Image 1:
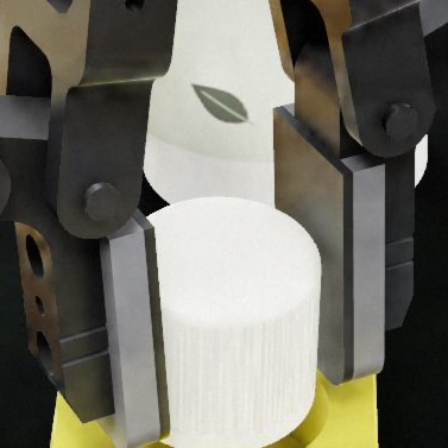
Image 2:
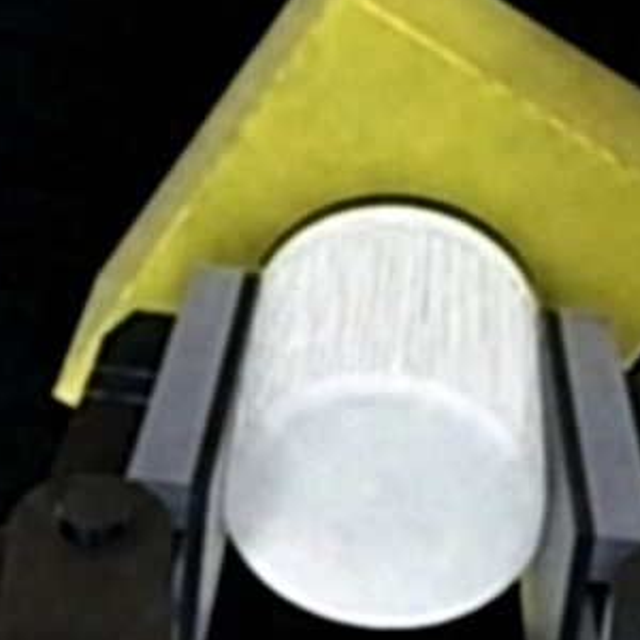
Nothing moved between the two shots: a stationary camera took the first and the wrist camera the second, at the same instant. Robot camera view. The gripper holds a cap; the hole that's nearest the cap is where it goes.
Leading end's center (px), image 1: (217, 386)
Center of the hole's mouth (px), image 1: (224, 407)
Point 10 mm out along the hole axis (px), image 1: (222, 352)
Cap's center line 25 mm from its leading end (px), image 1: (220, 257)
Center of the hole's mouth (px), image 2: (393, 329)
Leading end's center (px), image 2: (393, 325)
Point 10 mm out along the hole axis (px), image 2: (390, 386)
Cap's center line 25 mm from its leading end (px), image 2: (381, 510)
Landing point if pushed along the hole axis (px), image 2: (394, 311)
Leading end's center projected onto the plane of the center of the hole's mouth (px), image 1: (217, 400)
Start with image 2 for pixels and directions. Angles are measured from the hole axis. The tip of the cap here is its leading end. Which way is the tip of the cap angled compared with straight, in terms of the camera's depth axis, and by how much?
Toward the camera, 6°
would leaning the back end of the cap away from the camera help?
no
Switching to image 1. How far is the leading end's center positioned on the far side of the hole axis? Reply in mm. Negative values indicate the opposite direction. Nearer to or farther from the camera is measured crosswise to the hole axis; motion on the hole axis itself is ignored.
2
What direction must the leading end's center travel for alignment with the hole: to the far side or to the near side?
Near side
